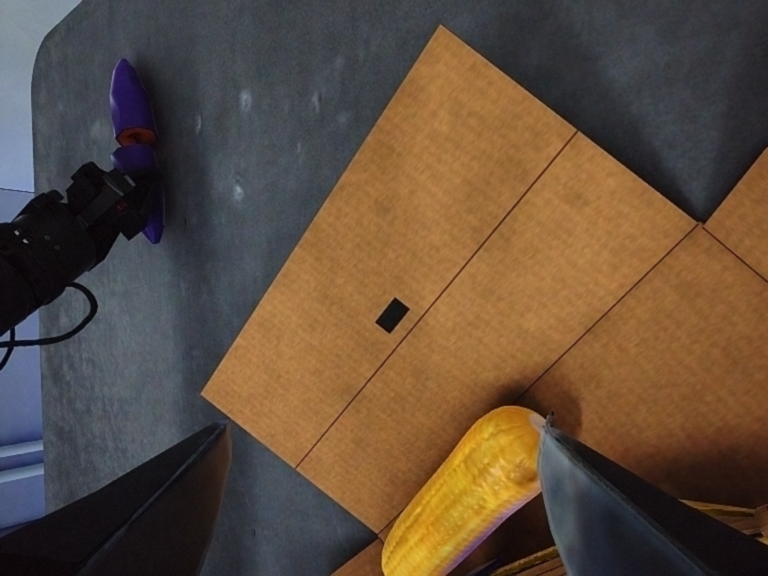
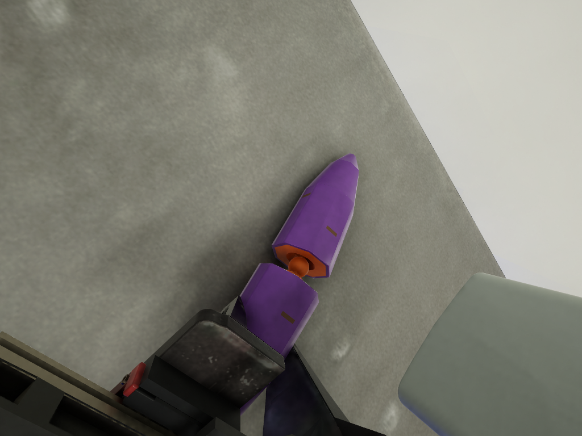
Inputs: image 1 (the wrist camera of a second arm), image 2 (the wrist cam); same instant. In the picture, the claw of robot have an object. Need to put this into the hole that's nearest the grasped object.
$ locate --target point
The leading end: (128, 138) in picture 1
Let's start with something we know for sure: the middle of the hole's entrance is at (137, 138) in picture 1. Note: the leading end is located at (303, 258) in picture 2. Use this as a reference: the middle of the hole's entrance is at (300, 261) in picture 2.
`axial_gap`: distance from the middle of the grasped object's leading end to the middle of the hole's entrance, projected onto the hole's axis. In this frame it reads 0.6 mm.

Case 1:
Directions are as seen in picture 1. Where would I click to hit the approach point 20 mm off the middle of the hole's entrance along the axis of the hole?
(140, 157)

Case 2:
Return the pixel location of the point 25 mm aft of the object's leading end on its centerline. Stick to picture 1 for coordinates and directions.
(135, 164)

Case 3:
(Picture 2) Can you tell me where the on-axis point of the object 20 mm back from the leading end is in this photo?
(284, 290)

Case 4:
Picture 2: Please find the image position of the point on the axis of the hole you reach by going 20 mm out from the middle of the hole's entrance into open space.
(284, 293)

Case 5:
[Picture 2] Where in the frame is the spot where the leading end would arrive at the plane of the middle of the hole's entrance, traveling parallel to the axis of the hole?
(304, 257)

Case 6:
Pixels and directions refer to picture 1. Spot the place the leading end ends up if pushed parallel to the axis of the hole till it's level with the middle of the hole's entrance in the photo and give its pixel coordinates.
(128, 137)

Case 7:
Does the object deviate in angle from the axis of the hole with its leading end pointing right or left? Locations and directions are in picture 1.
left

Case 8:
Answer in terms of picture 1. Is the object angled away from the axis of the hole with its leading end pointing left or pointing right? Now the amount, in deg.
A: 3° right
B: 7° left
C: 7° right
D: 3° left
D

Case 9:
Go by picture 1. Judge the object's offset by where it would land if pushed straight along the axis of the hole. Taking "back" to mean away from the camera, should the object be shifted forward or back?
back

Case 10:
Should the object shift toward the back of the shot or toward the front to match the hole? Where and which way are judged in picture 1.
Toward the back

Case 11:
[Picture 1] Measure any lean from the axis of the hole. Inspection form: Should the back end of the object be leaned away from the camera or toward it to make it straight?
The back end should be leaned 5° toward the camera.

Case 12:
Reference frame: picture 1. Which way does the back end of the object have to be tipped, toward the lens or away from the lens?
Toward the lens

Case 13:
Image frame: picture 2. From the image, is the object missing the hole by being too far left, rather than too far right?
No
